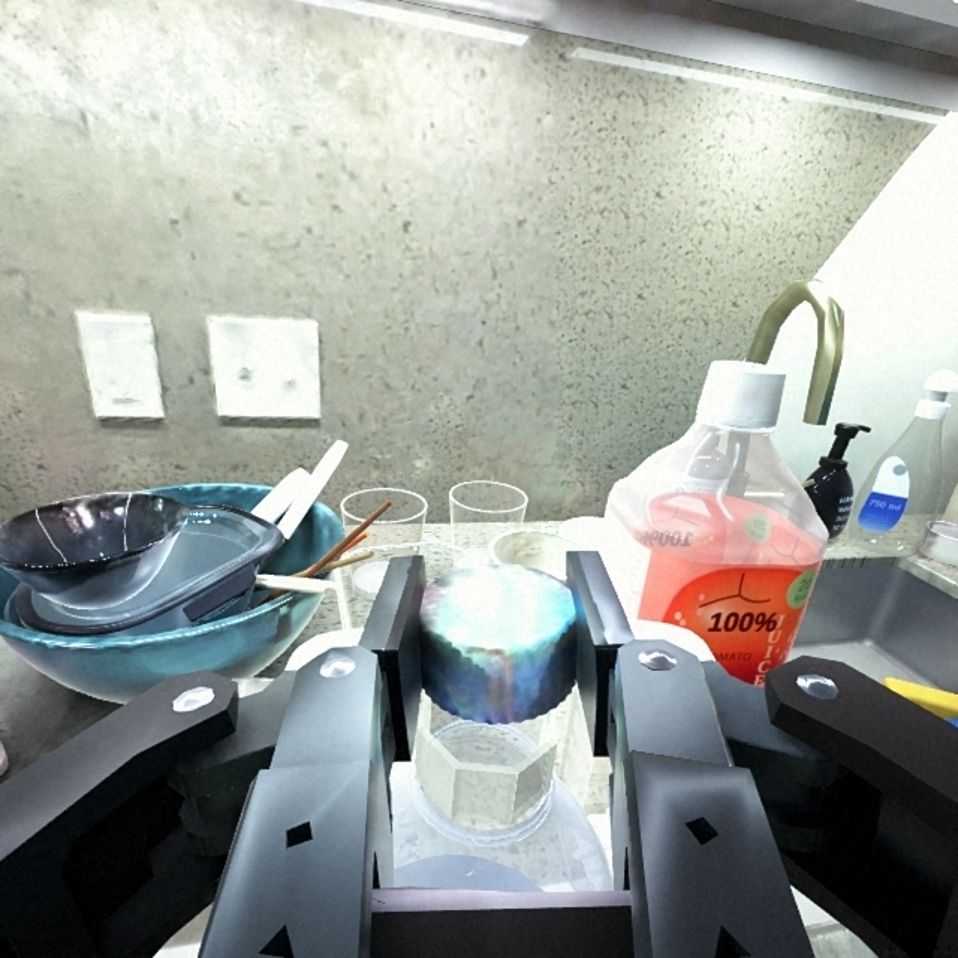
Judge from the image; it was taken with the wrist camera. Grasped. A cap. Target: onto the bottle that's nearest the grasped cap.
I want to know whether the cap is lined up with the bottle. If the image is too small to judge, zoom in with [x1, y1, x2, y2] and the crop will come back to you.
[320, 560, 620, 860]
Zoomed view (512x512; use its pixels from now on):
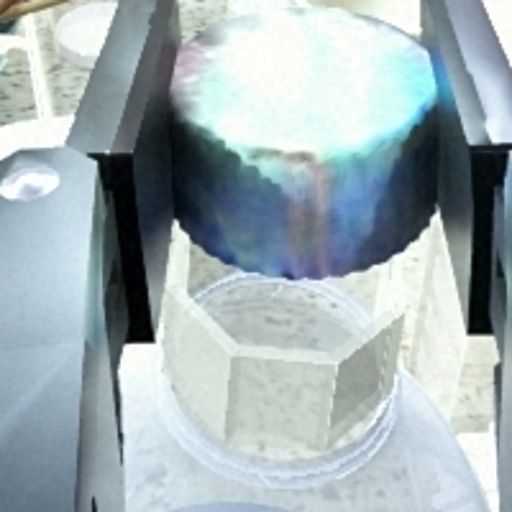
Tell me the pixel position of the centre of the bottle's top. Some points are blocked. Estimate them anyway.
[287, 261]
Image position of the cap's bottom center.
[303, 180]
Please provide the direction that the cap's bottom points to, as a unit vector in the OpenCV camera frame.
[0.03, 0.95, 0.32]
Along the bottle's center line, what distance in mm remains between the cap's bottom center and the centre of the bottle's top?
3 mm
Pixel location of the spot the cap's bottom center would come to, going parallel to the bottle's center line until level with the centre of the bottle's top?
[300, 202]
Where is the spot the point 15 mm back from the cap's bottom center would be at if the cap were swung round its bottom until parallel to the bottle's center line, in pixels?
[314, 78]
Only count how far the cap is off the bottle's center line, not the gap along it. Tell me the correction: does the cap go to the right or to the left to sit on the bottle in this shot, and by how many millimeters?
To the left, 1 millimeter
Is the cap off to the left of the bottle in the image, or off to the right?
It's off to the right.
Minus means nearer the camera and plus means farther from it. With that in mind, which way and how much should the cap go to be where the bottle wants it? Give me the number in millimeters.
-10 mm
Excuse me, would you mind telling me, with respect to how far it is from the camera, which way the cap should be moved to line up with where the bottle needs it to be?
Nearer the camera
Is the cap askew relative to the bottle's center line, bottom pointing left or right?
Right
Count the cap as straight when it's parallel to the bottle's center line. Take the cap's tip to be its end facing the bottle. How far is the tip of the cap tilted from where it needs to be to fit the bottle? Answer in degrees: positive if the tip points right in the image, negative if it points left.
+6°
